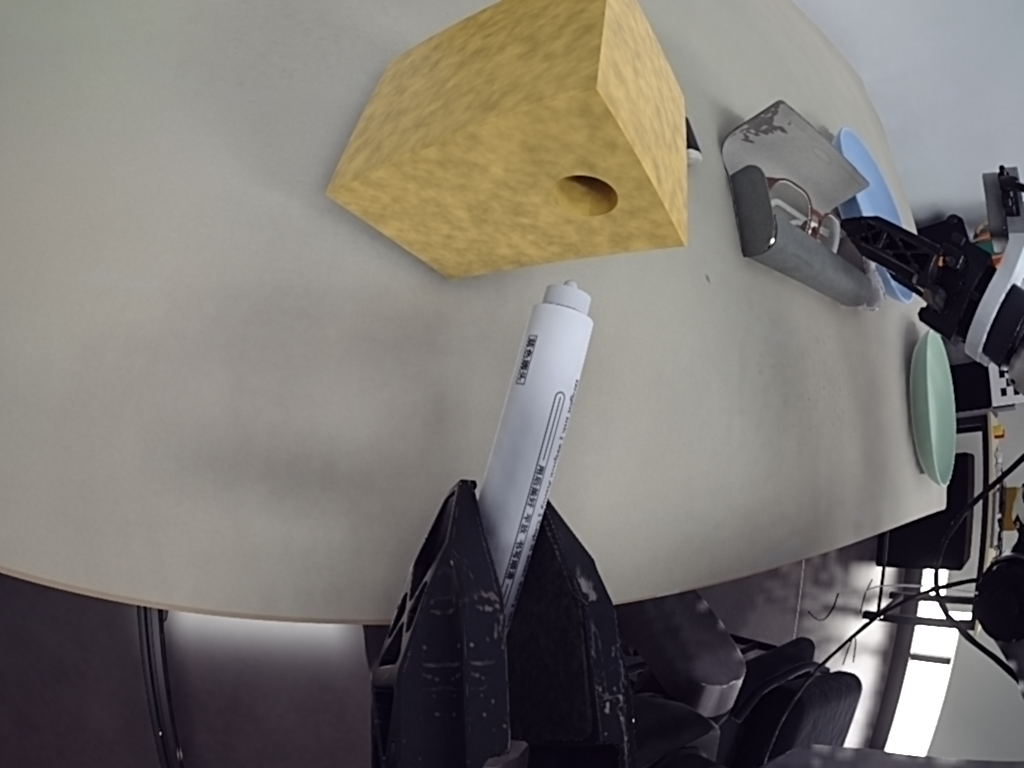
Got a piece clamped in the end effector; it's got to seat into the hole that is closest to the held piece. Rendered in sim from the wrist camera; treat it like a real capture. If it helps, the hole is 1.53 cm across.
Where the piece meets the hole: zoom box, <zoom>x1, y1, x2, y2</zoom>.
<zoom>430, 130, 820, 520</zoom>
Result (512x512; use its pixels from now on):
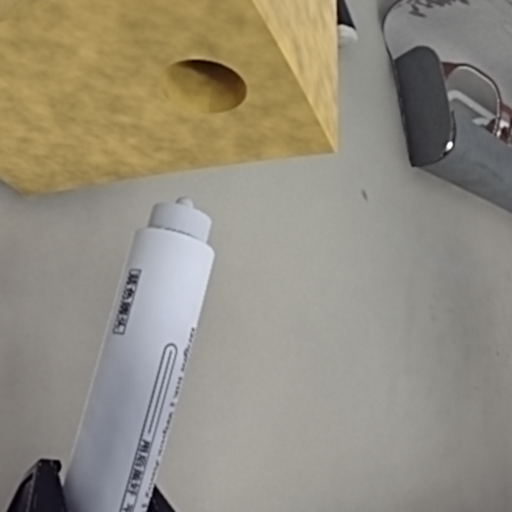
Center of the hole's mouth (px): (202, 87)
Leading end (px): (186, 197)
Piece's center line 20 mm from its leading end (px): (155, 314)
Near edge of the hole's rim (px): (206, 59)
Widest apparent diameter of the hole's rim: 89 px
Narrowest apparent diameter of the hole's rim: 53 px
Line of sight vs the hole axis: 52.4 degrees
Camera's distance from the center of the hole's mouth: 11.0 cm
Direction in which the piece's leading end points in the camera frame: [0.27, -0.96, 0.11]
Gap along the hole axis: 20.3 mm
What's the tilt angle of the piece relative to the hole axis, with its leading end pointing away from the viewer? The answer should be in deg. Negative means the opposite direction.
-7.0
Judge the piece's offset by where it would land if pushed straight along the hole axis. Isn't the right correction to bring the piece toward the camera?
Yes
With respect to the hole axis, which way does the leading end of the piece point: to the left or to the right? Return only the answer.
Right
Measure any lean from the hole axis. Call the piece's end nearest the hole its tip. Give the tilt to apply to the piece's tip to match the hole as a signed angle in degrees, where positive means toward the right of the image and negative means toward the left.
-5.7°
